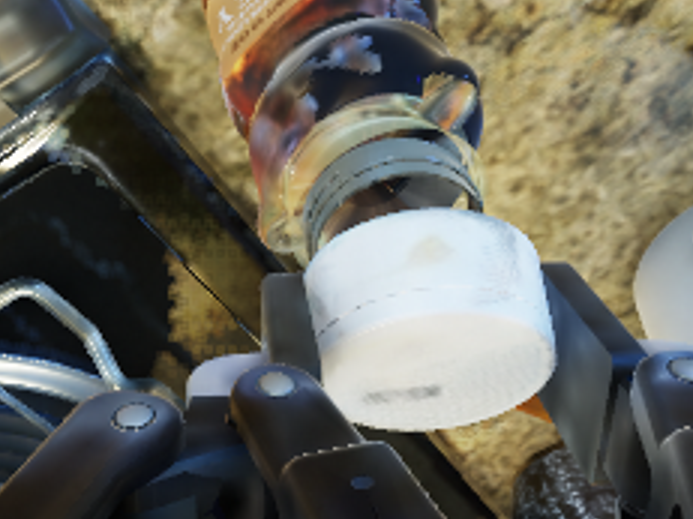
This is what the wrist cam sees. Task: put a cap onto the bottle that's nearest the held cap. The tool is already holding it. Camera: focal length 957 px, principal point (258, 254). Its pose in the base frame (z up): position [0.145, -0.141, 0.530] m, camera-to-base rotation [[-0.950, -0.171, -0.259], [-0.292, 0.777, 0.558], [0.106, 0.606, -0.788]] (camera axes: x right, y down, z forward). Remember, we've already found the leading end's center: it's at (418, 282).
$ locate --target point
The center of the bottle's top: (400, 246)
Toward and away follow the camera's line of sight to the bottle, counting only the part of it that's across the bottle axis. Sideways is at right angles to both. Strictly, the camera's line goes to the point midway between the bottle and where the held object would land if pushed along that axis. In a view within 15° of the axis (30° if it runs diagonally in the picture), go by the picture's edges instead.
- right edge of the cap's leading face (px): (537, 256)
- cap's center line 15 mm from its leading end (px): (429, 356)
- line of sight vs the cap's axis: 56°
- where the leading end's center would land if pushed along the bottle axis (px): (399, 233)
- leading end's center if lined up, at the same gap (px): (418, 295)
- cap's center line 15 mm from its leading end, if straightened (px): (440, 340)
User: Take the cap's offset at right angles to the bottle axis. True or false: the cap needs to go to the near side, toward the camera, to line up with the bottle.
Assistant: False
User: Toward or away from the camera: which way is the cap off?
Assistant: Toward the camera
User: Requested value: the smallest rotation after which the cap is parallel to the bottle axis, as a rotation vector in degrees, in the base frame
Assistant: [16, 1, 0]
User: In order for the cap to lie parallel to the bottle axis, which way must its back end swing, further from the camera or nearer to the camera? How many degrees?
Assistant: nearer, 13°
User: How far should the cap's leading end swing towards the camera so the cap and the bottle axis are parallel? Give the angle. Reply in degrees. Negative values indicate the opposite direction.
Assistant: -13
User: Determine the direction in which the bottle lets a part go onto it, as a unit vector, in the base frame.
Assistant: [0.00, 0.00, -1.00]
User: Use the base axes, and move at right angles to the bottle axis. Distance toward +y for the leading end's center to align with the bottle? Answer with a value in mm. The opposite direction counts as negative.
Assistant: +2.7
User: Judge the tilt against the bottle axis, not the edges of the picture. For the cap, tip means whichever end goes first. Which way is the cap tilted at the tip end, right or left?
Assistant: Right
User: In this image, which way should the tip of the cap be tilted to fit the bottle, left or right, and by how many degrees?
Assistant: Left, 10 degrees
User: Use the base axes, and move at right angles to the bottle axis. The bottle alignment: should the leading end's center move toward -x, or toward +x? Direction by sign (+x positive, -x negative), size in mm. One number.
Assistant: -1.3
